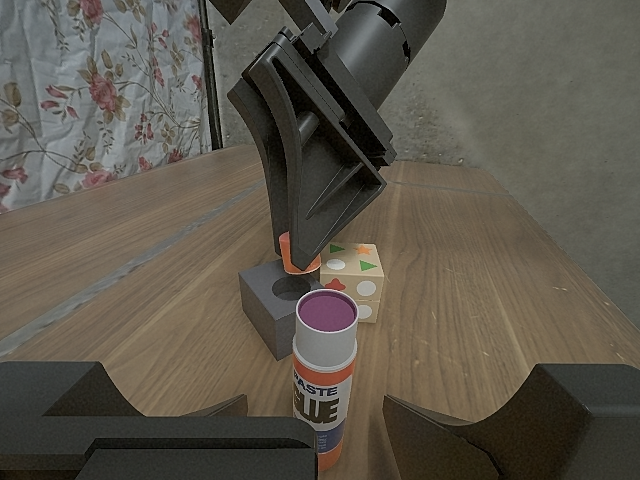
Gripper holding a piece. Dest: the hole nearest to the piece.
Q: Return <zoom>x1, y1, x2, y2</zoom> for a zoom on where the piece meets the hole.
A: <zoom>240, 220, 340, 320</zoom>
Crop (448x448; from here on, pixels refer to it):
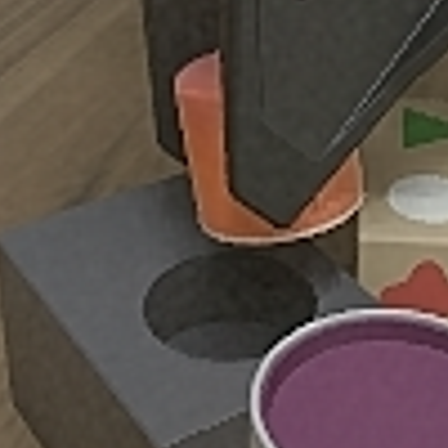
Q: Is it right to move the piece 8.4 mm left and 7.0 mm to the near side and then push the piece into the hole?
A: No. Swing the piece's upper end 10° right and 11° to the near side, pivoting on its leading end. Then make that move, and slide it straight in.
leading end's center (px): (282, 207)
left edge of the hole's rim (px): (142, 304)
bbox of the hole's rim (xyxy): [143, 251, 317, 361]
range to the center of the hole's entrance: 21.0 cm
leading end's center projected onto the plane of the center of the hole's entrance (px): (281, 276)
